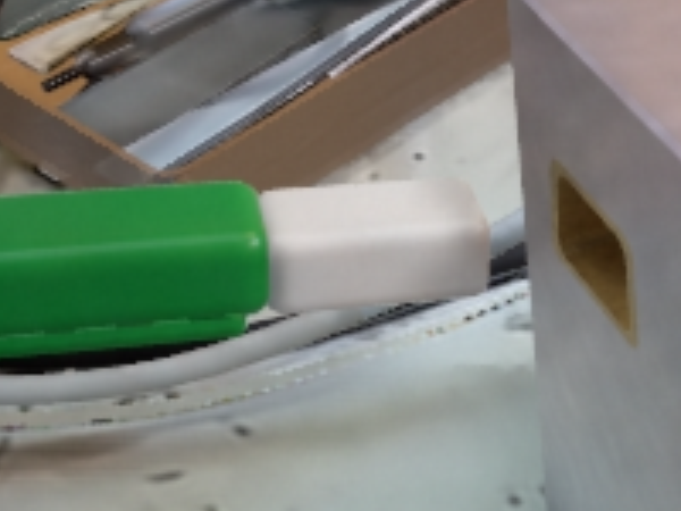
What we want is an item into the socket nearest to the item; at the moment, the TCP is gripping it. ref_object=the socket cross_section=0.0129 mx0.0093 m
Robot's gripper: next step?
Tilt the item's rear end 14 degrees down in the image and 5 degrees towards the camera, pivoting on its leading end. Twist it 8 degrees clockwise, as seen from its rear end. Move the item 4.1 mm down in the image and 3.4 mm away from the camera. Then guide it straight in.
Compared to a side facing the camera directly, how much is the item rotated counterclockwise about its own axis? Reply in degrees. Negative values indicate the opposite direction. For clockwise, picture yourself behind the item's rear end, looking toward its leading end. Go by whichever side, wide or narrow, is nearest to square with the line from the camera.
-28
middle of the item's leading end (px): (480,235)
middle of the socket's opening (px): (591,249)
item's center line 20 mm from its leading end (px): (226,255)
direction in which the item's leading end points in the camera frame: [0.97, -0.08, 0.25]
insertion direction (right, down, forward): [0.89, -0.32, 0.33]
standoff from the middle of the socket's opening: 9.7 mm
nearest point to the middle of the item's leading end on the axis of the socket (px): (486,287)
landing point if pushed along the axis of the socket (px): (588,197)
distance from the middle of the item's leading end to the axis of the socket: 5.3 mm
